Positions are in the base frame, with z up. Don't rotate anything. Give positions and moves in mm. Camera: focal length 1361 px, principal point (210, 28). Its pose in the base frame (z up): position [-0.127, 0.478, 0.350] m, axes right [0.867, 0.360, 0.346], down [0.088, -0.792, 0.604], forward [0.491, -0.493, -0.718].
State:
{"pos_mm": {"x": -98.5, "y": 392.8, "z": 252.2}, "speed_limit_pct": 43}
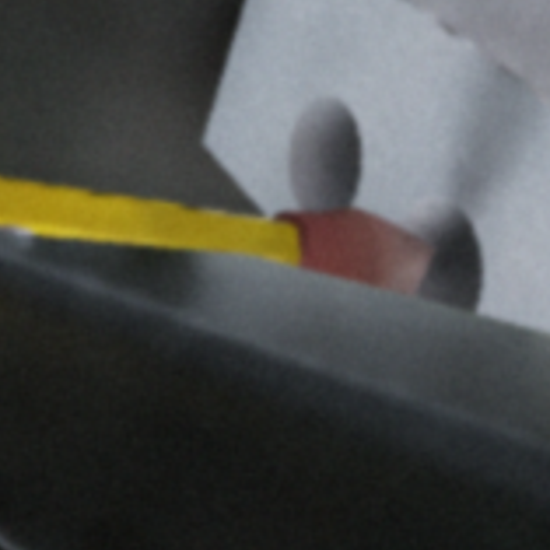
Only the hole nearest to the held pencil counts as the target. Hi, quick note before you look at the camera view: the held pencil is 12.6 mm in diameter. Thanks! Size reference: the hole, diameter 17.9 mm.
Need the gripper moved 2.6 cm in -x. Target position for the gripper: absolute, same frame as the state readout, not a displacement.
{"x": -124.5, "y": 392.8, "z": 252.2}
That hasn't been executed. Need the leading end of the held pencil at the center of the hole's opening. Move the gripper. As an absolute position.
{"x": -96.1, "y": 392.7, "z": 251.7}
